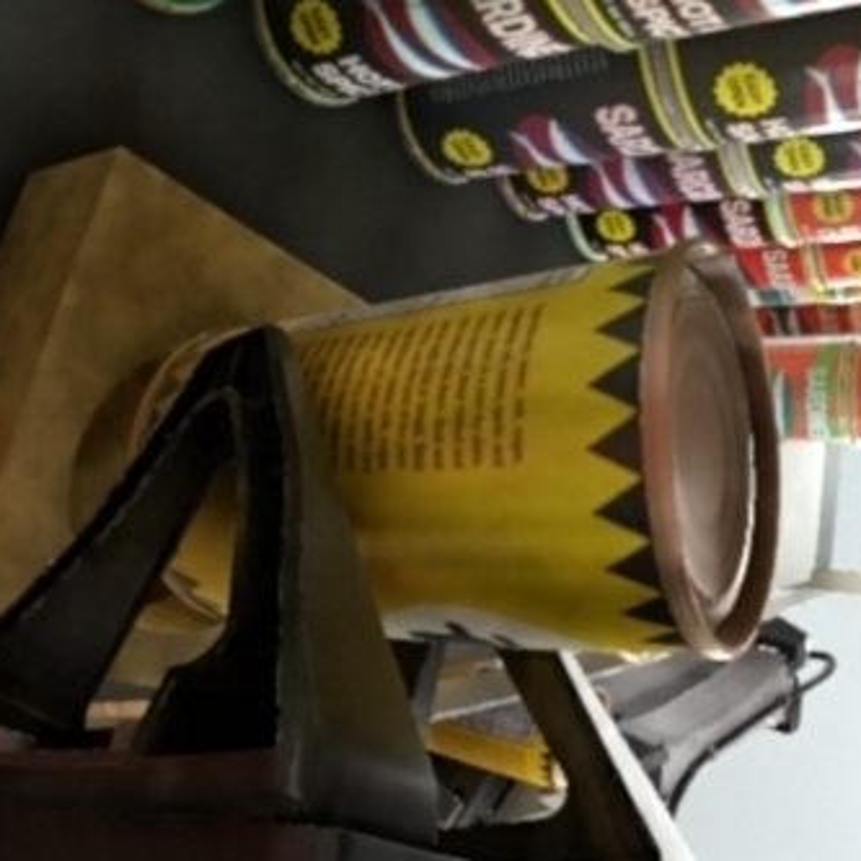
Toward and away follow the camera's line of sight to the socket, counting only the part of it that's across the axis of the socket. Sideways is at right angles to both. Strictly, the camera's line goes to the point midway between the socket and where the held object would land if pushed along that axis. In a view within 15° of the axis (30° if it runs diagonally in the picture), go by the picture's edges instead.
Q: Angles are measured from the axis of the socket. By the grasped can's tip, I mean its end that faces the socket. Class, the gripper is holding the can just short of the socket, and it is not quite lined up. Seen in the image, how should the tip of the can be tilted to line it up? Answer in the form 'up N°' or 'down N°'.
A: up 8°
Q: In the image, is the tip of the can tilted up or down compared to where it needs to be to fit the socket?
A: down
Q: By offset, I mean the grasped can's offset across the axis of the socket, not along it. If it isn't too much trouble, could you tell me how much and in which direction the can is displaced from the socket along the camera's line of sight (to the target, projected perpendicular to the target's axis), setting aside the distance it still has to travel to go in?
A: 3.3 mm away from the camera
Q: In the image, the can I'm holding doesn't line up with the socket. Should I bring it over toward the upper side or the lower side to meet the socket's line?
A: lower
